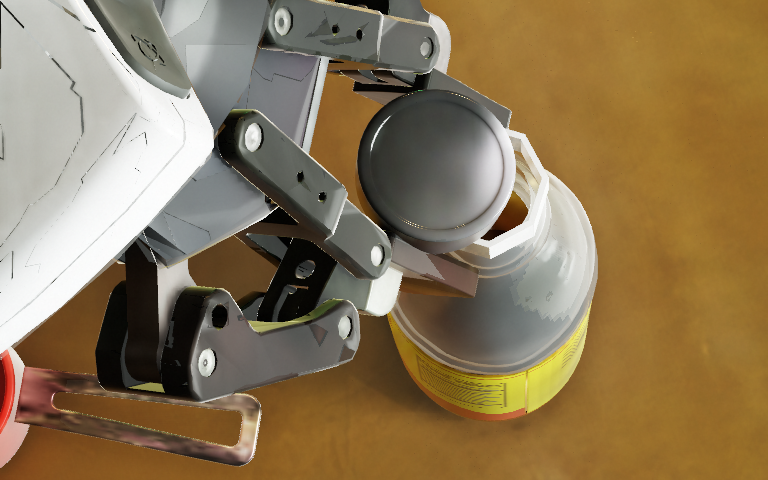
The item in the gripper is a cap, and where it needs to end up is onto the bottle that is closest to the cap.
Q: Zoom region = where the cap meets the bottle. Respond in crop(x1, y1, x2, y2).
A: crop(240, 20, 660, 440)
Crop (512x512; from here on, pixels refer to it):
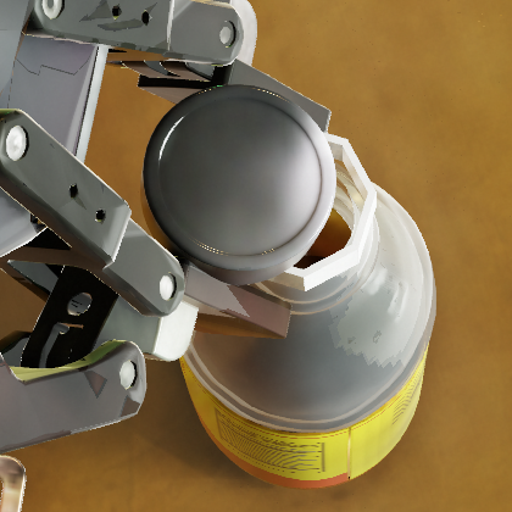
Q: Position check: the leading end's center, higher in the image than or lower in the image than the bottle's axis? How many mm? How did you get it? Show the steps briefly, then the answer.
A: Leading end at [232, 194], bottle at [296, 199]
Gap along the axis ≈ 6.7 mm
Pushed straight on, it lands at [234, 202]
Its miss has a component of 2.2 px toward the bottom of the picture
Scale that way ≈ 5.12 px/mm
Offset = 2.2 / 5.12 = 0.4 mm
Answer: Lower, 0.4 mm
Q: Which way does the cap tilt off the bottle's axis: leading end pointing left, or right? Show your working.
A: Leading end at [232, 194]
10 mm back along its center line: [237, 183]
If it were straight, that would be at [230, 182]
The difference has a component of 6.6 px right
At about 5.37 px/mm, that's 6.6 / 5.37 = 1.2 mm
Its top leans asin(1.2 / 10) = 7° that way, so its leading end points left
Answer: Left
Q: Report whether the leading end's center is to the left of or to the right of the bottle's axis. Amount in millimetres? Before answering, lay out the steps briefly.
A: Leading end at [232, 194], bottle at [296, 199]
Gap along the axis ≈ 6.7 mm
Pushed straight on, it lands at [234, 202]
Its miss has a component of 61.9 px left
Scale that way ≈ 5.25 px/mm
Offset = 61.9 / 5.25 = 11.8 mm
Answer: Left, 11.8 mm
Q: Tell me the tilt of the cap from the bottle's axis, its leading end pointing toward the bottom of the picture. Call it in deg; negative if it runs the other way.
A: -1
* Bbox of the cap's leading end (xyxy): [139, 104, 325, 285]
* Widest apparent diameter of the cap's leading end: 188 px
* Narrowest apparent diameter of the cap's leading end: 179 px
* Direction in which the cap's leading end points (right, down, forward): [-0.07, 0.17, 0.98]
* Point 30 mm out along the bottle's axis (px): [292, 163]
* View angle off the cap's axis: 12°
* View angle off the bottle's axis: 12°
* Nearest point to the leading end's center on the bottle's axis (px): [295, 191]
